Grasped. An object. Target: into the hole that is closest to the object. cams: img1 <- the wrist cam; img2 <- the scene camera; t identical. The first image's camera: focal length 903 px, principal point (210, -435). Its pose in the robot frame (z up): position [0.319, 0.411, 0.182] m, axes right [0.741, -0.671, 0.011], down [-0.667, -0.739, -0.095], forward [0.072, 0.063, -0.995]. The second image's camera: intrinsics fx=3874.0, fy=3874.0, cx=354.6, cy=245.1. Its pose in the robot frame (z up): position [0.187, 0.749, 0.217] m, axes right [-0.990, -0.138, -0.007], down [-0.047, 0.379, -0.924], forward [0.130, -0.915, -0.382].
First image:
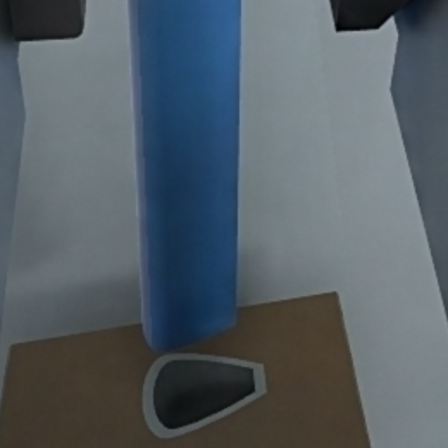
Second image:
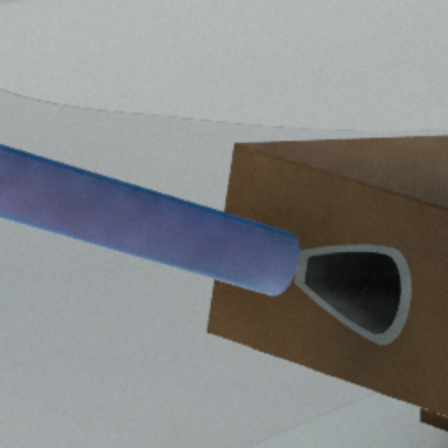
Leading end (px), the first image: (188, 317)
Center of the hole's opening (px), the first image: (203, 388)
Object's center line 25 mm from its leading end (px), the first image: (186, 200)
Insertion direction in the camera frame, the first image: [0.12, 0.98, 0.16]
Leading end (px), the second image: (259, 256)
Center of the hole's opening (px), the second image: (352, 285)
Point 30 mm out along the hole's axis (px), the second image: (177, 299)
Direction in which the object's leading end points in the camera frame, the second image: [0.68, 0.21, 0.71]
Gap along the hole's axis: 17.5 mm
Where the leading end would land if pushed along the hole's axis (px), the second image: (359, 249)
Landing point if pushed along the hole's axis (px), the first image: (203, 421)
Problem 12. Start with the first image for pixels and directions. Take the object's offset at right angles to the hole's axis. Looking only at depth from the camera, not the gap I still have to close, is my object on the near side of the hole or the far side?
It's on the near side.
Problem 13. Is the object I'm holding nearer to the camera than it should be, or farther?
It's nearer than it should be.
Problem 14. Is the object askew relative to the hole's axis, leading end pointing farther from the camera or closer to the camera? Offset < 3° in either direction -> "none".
Farther
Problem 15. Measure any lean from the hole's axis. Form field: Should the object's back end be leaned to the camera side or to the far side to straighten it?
The back end should be leaned 14° to the far side.
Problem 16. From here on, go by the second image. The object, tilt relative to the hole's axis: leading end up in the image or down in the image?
Down
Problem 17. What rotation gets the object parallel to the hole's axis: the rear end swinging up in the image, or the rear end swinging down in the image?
Down
